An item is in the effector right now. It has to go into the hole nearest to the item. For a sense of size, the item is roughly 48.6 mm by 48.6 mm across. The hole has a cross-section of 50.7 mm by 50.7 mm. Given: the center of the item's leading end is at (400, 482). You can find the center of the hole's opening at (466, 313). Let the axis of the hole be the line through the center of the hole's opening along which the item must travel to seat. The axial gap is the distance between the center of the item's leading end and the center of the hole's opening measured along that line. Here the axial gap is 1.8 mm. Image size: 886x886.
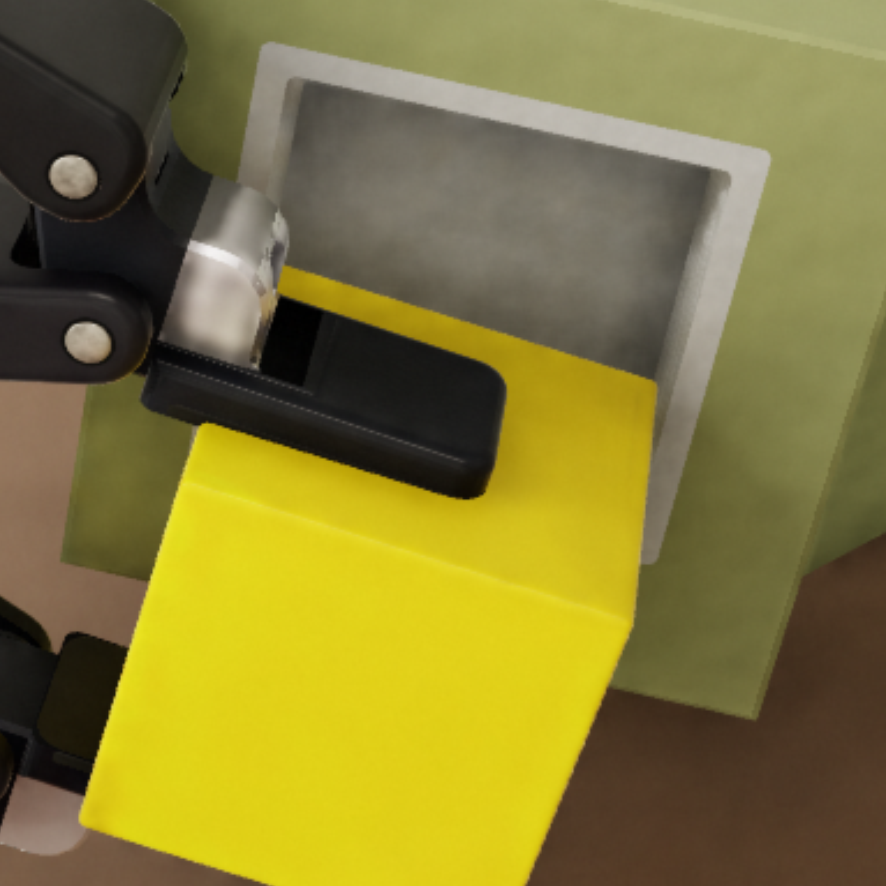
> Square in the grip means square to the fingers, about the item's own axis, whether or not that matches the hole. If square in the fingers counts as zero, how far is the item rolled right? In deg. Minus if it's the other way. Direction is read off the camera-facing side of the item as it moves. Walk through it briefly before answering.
Across its leading end, its midline runs from (206, 421) to (595, 543)
Square in the fingers, that would run from (207, 417) to (593, 547)
So it's rolled about 1° left
So: -1
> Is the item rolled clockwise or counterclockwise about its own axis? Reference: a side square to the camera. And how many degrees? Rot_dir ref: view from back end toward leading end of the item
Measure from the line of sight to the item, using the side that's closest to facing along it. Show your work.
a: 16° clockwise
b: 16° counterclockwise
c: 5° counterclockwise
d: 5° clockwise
Across its leading end, its midline runs from (206, 421) to (595, 543)
Square to the camera, that would run from (202, 437) to (600, 528)
So it's rolled about 5° clockwise
So: d
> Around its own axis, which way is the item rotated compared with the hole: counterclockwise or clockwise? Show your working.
Across its leading end, its midline runs from (206, 421) to (595, 543)
Matched to the hole, that would run from (202, 437) to (600, 527)
So it's rolled about 6° clockwise
So: Clockwise
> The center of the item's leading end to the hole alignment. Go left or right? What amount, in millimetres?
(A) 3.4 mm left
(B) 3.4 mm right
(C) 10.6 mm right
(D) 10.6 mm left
B
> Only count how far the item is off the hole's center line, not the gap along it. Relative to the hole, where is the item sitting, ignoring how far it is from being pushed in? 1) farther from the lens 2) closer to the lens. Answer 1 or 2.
1
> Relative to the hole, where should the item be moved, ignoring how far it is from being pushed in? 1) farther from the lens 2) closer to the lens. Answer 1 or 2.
2
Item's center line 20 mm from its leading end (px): (379, 577)
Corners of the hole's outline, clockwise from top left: (288, 74), (734, 172), (632, 536), (220, 443)
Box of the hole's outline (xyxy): [220, 74, 734, 536]
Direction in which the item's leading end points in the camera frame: [0.16, -0.50, 0.85]
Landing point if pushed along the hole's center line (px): (402, 474)
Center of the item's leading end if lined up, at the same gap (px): (464, 321)
